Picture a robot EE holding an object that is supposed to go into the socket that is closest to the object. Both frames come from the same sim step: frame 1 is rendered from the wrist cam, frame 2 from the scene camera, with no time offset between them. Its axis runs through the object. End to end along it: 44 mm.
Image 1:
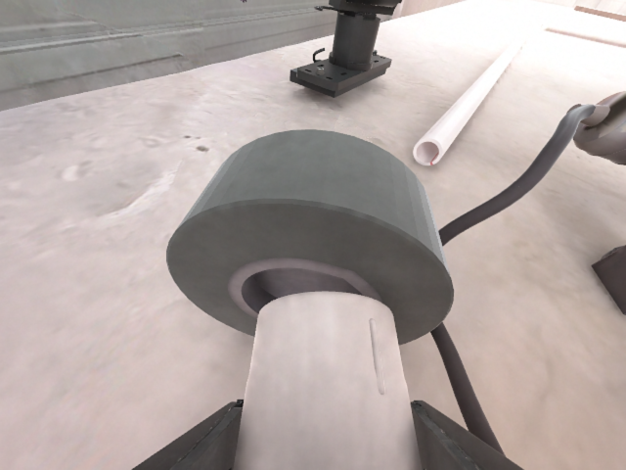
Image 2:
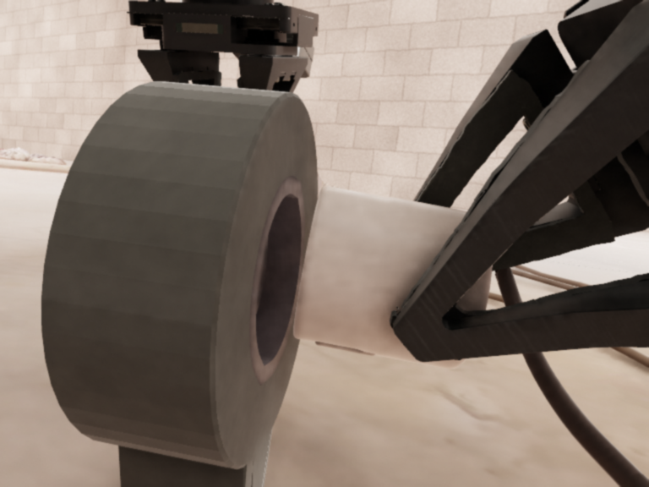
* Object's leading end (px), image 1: [324, 317]
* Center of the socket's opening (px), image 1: [303, 305]
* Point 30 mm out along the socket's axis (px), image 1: [285, 410]
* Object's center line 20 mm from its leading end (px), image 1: [325, 392]
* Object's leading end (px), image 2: [307, 261]
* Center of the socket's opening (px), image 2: [281, 277]
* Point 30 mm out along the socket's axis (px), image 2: [398, 294]
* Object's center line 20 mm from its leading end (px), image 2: [380, 274]
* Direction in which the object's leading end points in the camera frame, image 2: [-0.98, -0.19, 0.01]
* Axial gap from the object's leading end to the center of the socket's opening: 4.9 mm
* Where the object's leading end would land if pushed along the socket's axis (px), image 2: [289, 258]
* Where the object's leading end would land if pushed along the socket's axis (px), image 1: [326, 303]
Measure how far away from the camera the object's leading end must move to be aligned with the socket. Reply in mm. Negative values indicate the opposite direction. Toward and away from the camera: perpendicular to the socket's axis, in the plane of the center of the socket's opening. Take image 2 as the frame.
-6.4
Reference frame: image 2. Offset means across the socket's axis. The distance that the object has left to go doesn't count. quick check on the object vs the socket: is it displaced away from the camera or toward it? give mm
away from the camera, 6.4 mm
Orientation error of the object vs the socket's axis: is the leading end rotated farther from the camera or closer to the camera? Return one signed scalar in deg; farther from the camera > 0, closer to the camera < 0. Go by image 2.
-8
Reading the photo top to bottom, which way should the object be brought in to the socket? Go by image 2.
Toward the bottom
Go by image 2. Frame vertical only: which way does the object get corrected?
Toward the bottom
